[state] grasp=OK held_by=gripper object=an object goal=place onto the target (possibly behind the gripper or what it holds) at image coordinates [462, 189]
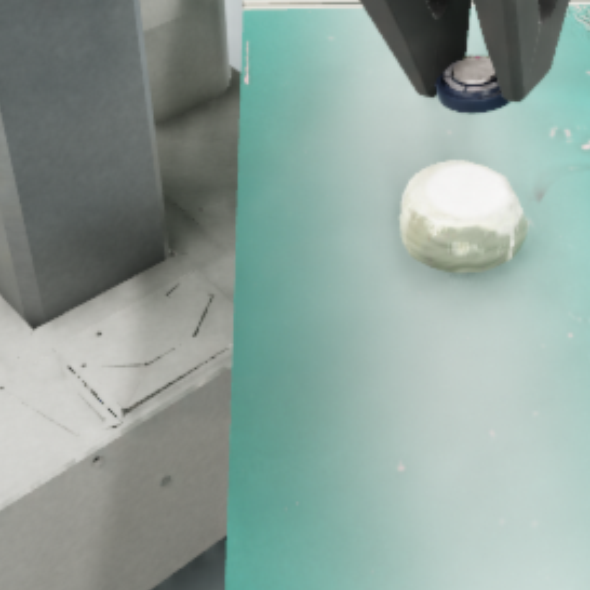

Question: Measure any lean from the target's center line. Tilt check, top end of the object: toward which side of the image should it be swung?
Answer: Right

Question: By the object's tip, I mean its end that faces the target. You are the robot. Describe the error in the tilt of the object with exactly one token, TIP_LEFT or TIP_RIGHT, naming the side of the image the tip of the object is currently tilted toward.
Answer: TIP_RIGHT

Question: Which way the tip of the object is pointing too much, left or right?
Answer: It points too much to the right.

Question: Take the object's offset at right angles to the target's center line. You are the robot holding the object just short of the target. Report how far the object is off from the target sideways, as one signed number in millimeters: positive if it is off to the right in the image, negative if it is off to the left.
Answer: +1.6 mm

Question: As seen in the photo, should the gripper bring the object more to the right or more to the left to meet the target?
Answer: It should bring it more to the left.

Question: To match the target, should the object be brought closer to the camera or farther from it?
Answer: Farther
